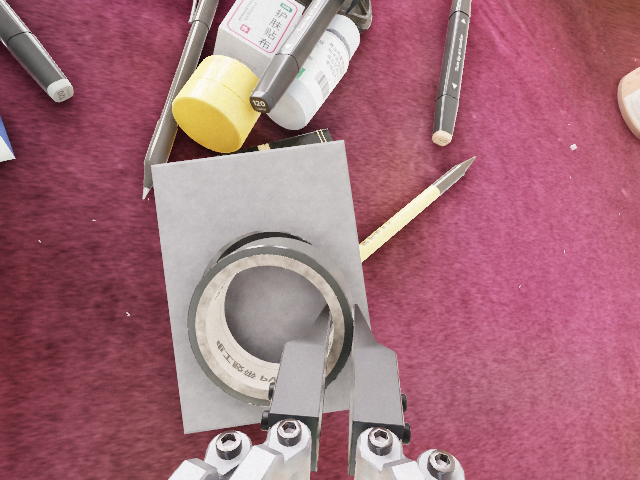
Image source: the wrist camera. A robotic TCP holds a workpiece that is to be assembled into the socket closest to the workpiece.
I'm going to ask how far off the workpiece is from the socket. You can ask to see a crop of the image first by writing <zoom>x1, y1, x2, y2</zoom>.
<zoom>120, 140, 400, 420</zoom>
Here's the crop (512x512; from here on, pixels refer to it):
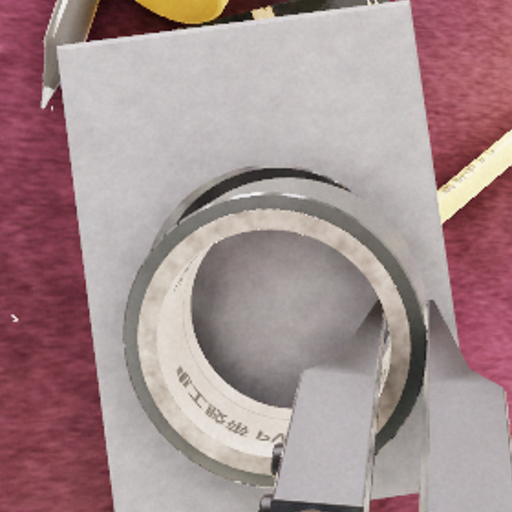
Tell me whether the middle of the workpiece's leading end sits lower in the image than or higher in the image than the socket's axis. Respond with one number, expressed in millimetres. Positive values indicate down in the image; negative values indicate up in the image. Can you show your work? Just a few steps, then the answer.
Leading end at (291, 310), socket at (272, 293)
Gap along the axis ≈ 8.3 mm
Pushed straight in, it lands at (294, 306)
Its miss has a component of 13.0 px down in the image
Scale that way ≈ 4.51 px/mm
Offset = 13.0 / 4.51 = 2.9 mm
Final answer: 2.9
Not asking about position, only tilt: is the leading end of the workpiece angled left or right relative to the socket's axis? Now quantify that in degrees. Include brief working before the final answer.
Leading end at (291, 310)
20 mm back along its center line: (274, 342)
If it were straight, that would be at (284, 323)
The difference has a component of 10.1 px left
At about 5.36 px/mm, that's 10.1 / 5.36 = 1.9 mm
Its tail end leans asin(1.9 / 20) = 5° that way, so its leading end points right
Final answer: right, 5 degrees
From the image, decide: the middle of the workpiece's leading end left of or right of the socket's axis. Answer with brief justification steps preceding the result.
Leading end at (291, 310), socket at (272, 293)
Gap along the axis ≈ 8.3 mm
Pushed straight in, it lands at (294, 306)
Its miss has a component of 21.8 px right
Scale that way ≈ 4.5 px/mm
Offset = 21.8 / 4.5 = 4.8 mm
Final answer: right
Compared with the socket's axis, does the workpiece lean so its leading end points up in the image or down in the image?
up
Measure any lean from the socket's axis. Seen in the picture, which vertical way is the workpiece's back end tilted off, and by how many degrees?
Down, 10°
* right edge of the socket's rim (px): (402, 293)
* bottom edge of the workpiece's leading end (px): (295, 438)
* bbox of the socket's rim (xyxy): [142, 164, 401, 424]
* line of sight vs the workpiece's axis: 19 degrees
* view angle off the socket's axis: 8 degrees
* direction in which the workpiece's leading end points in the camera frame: [0.07, -0.13, 0.99]
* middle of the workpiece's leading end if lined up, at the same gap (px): (268, 297)
